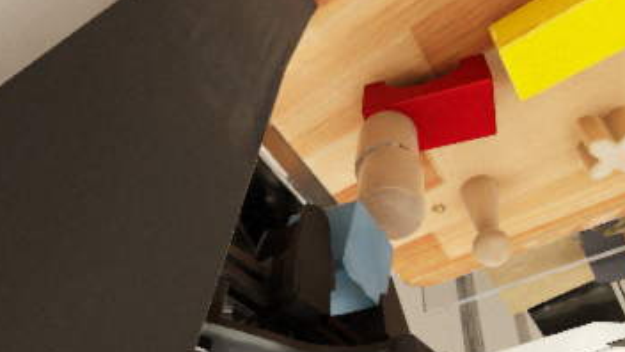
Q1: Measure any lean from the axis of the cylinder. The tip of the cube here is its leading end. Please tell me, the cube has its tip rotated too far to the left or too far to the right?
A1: Too far to the right.
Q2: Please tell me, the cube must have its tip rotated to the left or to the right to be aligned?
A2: To the left.
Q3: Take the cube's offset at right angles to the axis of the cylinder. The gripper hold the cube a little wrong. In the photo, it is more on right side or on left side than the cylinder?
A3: Left side
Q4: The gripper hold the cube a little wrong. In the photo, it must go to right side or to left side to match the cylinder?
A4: Right side
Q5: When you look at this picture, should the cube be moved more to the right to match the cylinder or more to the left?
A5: right
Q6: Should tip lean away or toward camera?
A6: away
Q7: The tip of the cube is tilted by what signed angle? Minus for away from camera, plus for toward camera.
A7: +11°
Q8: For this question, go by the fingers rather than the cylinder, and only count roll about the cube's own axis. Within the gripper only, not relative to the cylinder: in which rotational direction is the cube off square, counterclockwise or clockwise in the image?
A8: Clockwise
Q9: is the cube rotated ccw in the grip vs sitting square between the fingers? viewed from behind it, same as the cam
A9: no
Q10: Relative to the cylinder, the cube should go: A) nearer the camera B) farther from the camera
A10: B
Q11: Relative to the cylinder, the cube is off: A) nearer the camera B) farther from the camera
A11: A
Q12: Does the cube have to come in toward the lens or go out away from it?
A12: out
